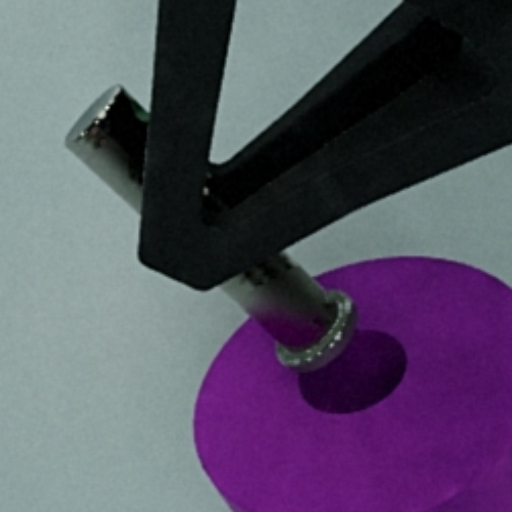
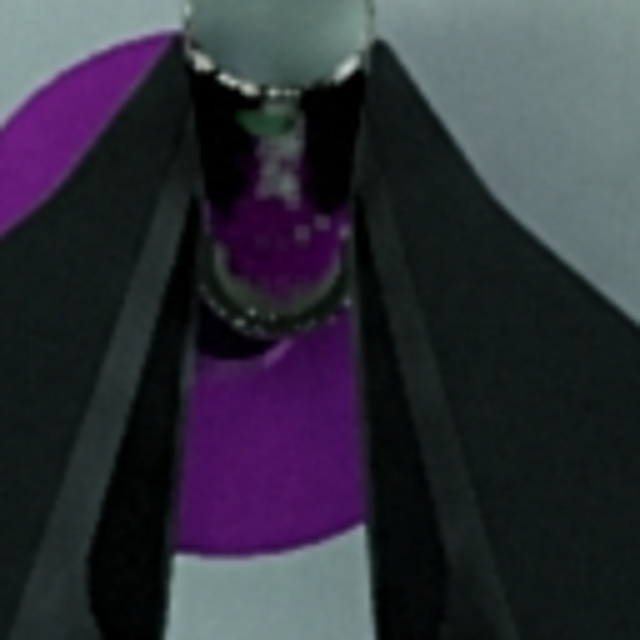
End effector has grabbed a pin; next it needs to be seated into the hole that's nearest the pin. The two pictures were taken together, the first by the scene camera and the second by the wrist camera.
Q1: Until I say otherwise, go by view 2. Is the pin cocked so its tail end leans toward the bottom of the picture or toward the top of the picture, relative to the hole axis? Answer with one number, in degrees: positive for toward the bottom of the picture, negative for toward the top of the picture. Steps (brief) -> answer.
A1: Leading end at (276, 268)
50 mm back along its center line: (277, 95)
If it were straight, that would be at (263, 269)
The difference has a component of 177.2 px toward the top of the picture
At about 11.88 px/mm, that's 177.2 / 11.88 = 14.9 mm
Its tail end leans asin(14.9 / 50) = 17° that way, so its leading end points toward the bottom of the picture
So: -17

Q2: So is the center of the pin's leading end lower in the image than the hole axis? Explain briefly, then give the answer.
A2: Leading end at (276, 268), hole at (216, 294)
Gap along the axis ≈ 4.8 mm
Pushed straight in, it lands at (277, 268)
Its miss has a component of 27.9 px toward the top of the picture
Scale that way ≈ 7.63 px/mm
Offset = 27.9 / 7.63 = 3.7 mm
So: no

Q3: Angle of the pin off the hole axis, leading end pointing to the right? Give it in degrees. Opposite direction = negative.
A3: -1

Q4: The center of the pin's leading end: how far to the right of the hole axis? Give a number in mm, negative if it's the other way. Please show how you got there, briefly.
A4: Leading end at (276, 268), hole at (216, 294)
Gap along the axis ≈ 4.8 mm
Pushed straight in, it lands at (277, 268)
Its miss has a component of 60.6 px to the right
Scale that way ≈ 8.04 px/mm
Offset = 60.6 / 8.04 = 7.5 mm
So: 7.5
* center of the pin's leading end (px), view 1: (320, 335)
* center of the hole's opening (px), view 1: (351, 369)
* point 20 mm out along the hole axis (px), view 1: (317, 297)
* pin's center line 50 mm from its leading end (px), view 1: (151, 171)
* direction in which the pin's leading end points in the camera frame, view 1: [0.68, 0.60, 0.42]
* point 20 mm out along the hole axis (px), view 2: (203, 298)
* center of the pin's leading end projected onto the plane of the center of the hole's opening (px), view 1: (328, 351)

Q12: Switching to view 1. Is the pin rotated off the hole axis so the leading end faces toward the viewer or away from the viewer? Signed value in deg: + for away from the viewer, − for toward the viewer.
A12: -4

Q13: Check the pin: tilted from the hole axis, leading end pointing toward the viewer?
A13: yes
